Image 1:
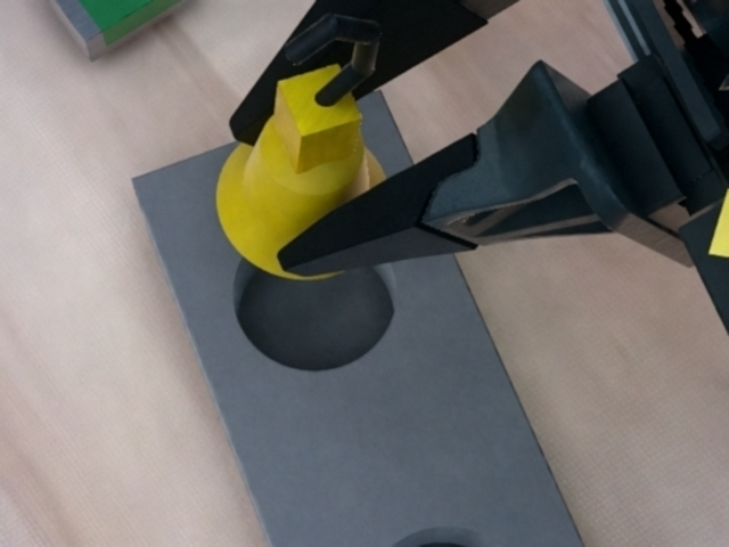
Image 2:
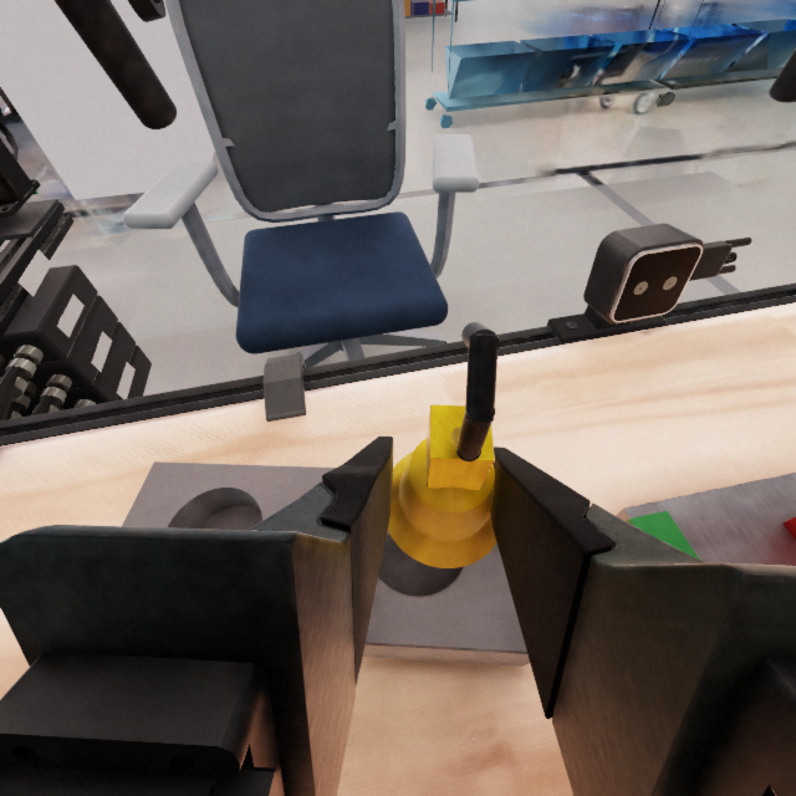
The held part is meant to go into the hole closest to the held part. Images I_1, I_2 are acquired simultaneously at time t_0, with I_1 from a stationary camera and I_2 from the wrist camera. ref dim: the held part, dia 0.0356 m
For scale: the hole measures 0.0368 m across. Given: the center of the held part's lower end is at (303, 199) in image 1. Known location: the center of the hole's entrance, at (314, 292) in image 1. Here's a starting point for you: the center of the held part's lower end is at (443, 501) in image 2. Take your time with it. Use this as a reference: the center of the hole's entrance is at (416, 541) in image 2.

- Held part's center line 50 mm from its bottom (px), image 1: (323, 80)
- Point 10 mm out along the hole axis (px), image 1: (313, 277)
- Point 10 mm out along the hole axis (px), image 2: (417, 531)
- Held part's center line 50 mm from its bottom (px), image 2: (465, 412)
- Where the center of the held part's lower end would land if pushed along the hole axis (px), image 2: (436, 545)
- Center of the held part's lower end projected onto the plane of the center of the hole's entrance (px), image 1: (307, 262)

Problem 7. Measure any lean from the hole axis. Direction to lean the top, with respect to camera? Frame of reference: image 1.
Toward the camera.

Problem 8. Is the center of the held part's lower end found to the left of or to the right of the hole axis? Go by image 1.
Left

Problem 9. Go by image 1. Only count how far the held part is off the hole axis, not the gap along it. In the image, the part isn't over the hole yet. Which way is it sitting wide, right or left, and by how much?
Left, 1.2 mm

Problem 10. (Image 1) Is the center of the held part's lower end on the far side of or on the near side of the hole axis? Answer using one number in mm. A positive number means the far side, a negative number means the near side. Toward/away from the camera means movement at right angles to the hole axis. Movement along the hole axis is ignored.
7.2

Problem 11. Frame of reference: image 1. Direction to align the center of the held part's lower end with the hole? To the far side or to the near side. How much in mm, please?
Near side, 7.2 mm
